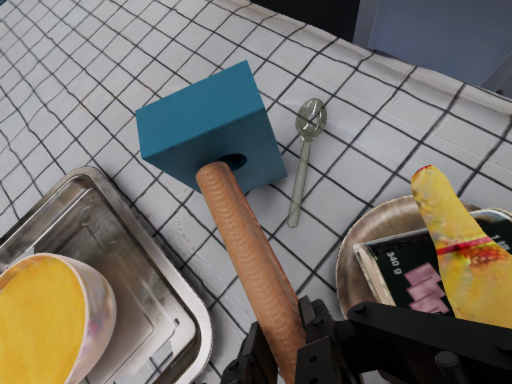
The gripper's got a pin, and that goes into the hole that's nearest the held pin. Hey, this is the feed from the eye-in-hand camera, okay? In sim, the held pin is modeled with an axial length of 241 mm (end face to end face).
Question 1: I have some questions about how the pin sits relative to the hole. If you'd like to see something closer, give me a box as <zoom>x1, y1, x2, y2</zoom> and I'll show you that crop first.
<zoom>100, 110, 310, 320</zoom>
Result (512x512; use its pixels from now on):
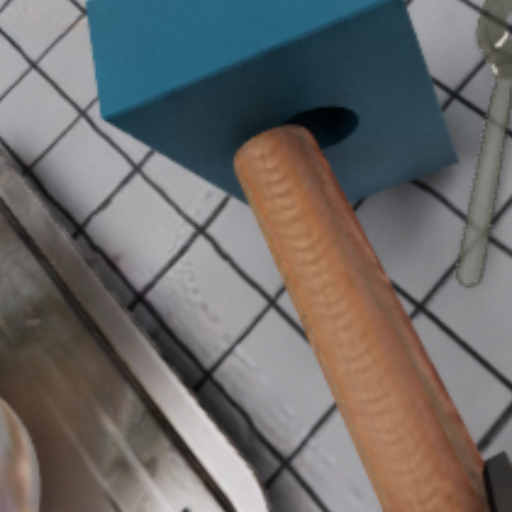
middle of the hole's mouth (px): [316, 130]
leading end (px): [271, 148]
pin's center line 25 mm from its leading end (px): [305, 218]
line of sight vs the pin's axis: 62°
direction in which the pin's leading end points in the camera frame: [-0.44, -0.84, 0.32]
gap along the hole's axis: 2 mm
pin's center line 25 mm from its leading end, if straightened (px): [290, 224]

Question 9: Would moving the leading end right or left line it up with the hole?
right

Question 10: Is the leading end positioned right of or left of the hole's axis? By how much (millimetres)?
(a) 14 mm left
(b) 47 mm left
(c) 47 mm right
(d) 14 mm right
a

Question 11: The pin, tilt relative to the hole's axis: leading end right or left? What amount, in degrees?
10° left

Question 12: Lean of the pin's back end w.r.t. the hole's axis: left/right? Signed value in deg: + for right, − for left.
10
